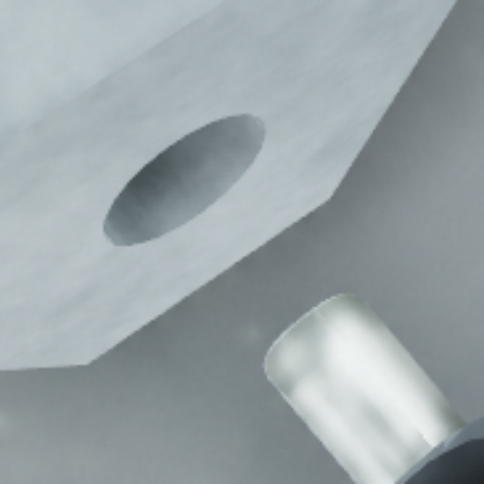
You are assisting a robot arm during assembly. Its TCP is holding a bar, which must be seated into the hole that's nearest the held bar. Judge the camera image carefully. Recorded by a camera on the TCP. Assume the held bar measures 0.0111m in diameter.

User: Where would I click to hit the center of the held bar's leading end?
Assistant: (305, 326)

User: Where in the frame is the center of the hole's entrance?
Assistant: (185, 181)

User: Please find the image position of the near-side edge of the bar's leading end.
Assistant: (297, 315)

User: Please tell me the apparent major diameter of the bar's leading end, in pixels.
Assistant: 124

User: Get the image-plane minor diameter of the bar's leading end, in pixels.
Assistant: 25

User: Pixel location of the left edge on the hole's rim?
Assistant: (106, 241)

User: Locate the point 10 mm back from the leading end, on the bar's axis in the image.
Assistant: (377, 412)

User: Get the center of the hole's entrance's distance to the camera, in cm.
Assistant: 17.4 cm

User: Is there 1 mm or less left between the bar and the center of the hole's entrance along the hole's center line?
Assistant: No

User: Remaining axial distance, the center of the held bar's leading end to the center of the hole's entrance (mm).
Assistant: 15.0 mm

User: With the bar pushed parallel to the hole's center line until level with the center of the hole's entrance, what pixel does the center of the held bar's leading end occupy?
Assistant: (202, 195)

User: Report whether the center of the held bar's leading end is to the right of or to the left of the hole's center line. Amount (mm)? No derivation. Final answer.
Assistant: 0.4 mm right

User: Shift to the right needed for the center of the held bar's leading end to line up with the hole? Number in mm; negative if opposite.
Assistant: -0.4

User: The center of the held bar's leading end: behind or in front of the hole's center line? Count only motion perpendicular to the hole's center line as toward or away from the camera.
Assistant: Behind

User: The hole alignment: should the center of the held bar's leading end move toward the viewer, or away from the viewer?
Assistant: Toward

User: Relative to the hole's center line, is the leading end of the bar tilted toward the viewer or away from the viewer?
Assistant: Toward

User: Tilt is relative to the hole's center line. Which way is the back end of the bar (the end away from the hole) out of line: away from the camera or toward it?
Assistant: Away from the camera

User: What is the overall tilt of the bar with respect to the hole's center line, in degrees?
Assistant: 4
